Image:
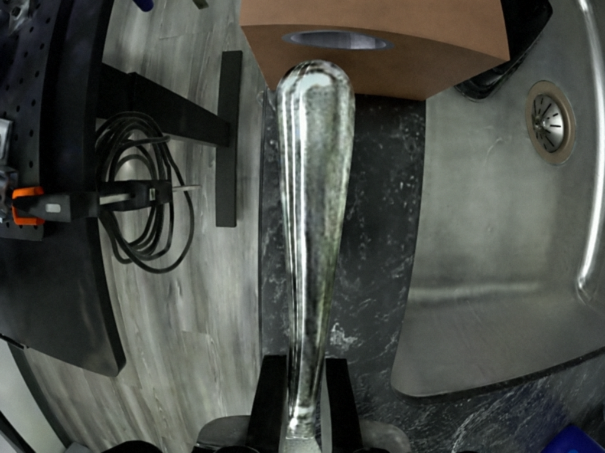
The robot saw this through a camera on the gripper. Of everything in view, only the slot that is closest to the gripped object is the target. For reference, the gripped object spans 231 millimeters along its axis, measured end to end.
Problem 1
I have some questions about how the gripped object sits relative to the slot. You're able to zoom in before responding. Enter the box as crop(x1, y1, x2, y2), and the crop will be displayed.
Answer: crop(160, 0, 520, 360)
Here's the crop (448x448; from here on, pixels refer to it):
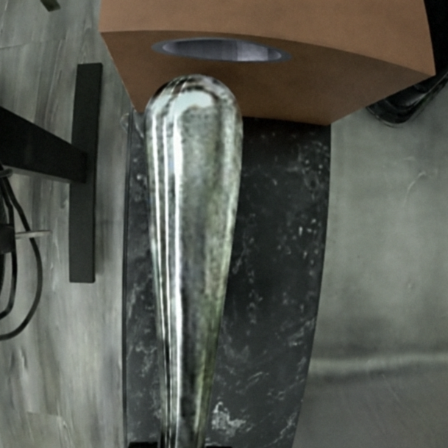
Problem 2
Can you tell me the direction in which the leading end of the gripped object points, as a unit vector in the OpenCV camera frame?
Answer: [0.04, -0.99, -0.12]
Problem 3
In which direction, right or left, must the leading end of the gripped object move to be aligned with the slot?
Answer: Right
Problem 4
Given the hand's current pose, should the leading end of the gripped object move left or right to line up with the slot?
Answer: Right
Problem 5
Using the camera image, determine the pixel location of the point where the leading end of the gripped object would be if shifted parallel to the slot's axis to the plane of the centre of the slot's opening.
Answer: x=196, y=50
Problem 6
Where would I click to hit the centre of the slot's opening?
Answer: x=223, y=50
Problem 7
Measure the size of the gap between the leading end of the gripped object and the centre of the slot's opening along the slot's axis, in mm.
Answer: 6.8
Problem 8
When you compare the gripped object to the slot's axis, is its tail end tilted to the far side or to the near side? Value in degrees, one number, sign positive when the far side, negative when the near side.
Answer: -5
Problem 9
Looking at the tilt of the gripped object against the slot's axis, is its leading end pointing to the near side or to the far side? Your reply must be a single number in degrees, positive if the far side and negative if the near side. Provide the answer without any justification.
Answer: 5
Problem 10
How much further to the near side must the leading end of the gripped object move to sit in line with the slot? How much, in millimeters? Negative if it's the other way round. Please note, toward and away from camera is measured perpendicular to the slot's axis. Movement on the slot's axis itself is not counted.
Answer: 0.6
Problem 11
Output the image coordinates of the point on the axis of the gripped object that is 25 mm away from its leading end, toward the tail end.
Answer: x=193, y=178
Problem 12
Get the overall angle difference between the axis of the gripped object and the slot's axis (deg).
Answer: 5
